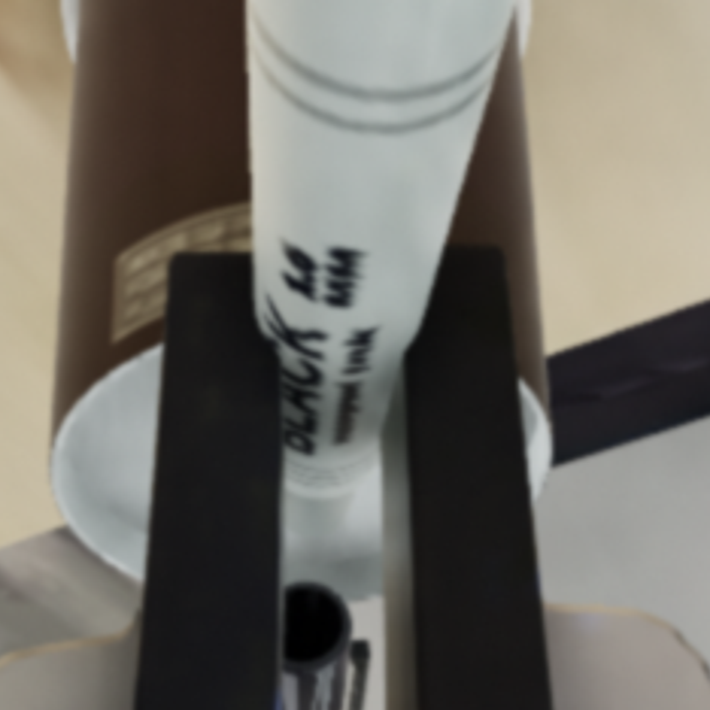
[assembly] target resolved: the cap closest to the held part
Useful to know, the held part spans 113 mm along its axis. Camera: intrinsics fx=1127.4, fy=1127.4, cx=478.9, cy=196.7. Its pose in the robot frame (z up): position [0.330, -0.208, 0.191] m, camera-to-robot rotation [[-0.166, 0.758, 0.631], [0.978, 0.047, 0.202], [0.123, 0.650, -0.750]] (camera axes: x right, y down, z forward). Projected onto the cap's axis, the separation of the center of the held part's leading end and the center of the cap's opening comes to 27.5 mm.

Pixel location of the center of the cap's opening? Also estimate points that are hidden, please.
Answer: (303, 624)

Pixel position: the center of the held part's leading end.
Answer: (313, 497)

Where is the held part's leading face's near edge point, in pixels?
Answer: (310, 537)

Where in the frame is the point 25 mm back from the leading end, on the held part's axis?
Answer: (321, 439)

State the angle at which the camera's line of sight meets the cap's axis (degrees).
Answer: 30

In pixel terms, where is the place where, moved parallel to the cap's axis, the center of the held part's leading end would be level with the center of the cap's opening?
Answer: (304, 623)

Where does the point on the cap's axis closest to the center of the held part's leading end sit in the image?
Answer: (313, 498)

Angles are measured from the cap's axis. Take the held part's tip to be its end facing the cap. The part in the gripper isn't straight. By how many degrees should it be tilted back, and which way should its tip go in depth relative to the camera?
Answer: 23°, tip toward the camera

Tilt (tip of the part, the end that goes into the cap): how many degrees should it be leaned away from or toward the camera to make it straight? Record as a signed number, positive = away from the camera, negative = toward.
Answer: -23°

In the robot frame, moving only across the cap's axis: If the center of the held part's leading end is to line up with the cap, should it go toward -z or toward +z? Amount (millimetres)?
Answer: 0.1 mm +z

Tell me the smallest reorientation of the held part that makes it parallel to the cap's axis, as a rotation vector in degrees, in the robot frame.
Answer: [1, -23, -1]

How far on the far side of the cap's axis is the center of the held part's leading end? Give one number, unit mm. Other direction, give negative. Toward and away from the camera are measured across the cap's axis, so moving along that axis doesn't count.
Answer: +0.1

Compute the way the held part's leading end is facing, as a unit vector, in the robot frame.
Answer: [0.92, 0.04, -0.38]

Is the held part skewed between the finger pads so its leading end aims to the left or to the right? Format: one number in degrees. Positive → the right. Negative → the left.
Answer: 0

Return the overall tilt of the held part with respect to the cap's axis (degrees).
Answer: 23

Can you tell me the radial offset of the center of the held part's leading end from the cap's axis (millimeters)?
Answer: 0.1
